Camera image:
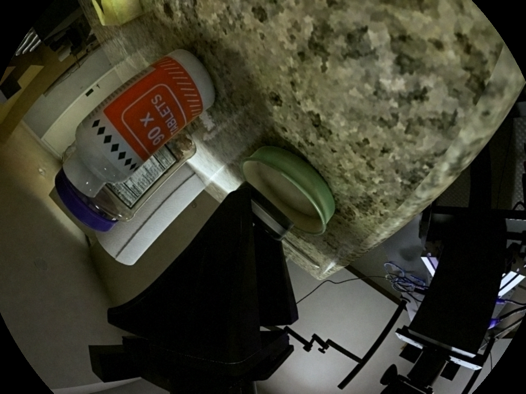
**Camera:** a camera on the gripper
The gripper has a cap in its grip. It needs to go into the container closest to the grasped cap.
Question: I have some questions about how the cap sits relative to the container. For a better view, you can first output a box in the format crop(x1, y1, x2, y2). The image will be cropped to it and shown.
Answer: crop(180, 110, 390, 320)
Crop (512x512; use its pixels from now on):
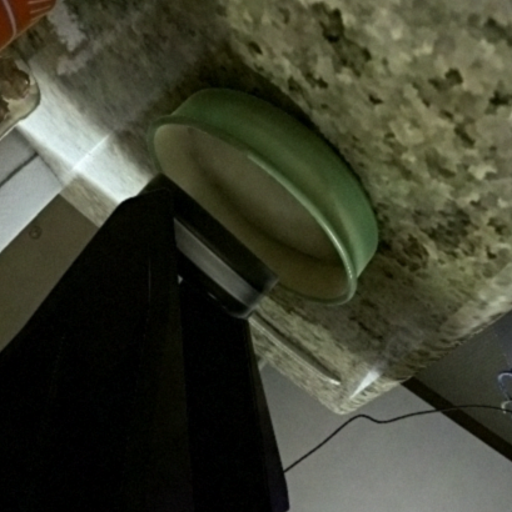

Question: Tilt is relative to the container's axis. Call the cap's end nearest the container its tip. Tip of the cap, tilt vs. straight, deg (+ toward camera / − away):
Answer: 16°

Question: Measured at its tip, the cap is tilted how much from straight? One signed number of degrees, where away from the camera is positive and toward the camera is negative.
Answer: -16°

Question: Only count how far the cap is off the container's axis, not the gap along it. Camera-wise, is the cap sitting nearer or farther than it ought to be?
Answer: nearer

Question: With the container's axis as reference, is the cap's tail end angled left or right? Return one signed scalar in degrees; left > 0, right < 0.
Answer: 0

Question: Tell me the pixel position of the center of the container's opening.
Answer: (242, 221)

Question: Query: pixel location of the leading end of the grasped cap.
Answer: (220, 224)

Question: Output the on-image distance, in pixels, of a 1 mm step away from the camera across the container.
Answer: 1.2

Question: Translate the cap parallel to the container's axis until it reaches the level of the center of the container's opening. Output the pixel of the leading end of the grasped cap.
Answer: (242, 199)

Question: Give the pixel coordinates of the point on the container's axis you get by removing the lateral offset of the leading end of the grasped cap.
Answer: (221, 244)
